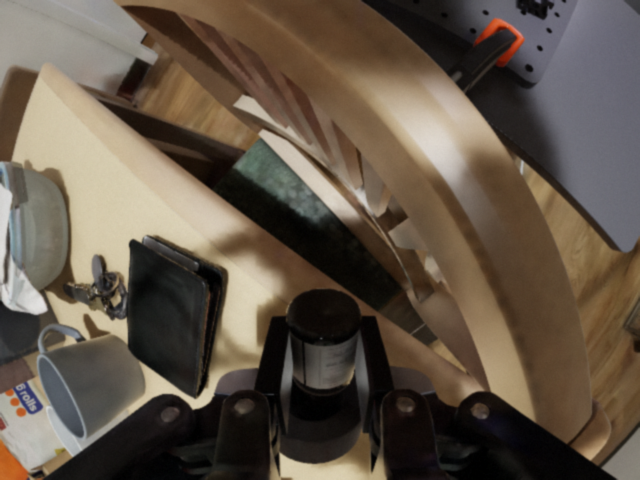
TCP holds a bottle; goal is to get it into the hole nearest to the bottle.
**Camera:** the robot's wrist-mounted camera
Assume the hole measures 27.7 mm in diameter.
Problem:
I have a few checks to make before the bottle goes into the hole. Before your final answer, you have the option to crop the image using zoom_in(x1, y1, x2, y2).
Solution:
zoom_in(240, 280, 430, 470)
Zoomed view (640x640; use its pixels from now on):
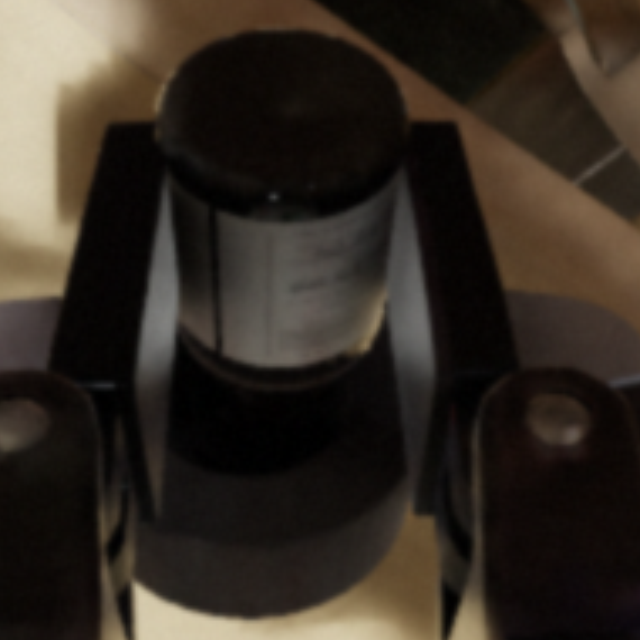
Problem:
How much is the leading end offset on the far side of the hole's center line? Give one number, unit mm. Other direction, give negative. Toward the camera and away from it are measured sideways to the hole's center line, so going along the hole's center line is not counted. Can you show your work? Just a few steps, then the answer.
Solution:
Leading end at (275, 348), hole at (246, 388)
Gap along the axis ≈ 3.8 mm
Pushed straight in, it lands at (275, 364)
Its miss has a component of 24.9 px further from the camera
Scale that way ≈ 5.88 px/mm
Offset = 24.9 / 5.88 = 4.2 mm
Final answer: 4.2
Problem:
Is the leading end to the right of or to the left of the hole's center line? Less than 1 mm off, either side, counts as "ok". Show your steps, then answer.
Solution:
Leading end at (275, 348), hole at (246, 388)
Gap along the axis ≈ 3.8 mm
Pushed straight in, it lands at (275, 364)
Its miss has a component of 28.5 px to the right
Scale that way ≈ 7.52 px/mm
Offset = 28.5 / 7.52 = 3.8 mm
Final answer: Right
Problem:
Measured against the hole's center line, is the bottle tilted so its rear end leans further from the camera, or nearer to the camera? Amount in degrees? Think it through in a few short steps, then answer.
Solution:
If it were straight, the bottle would be seen about 37° from end-on
It's seen about 33° from end-on
Its rear end leans 37 - 33 = 4° nearer to the camera, so its leading end points further from the camera
Final answer: Nearer, 4°
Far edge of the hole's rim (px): (248, 310)
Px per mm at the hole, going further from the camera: 6.0
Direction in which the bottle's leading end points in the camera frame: [-0.01, 0.87, 0.49]
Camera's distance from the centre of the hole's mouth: 13.9 cm
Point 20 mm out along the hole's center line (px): (246, 295)
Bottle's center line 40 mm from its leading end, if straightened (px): (281, 123)
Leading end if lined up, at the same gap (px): (246, 372)
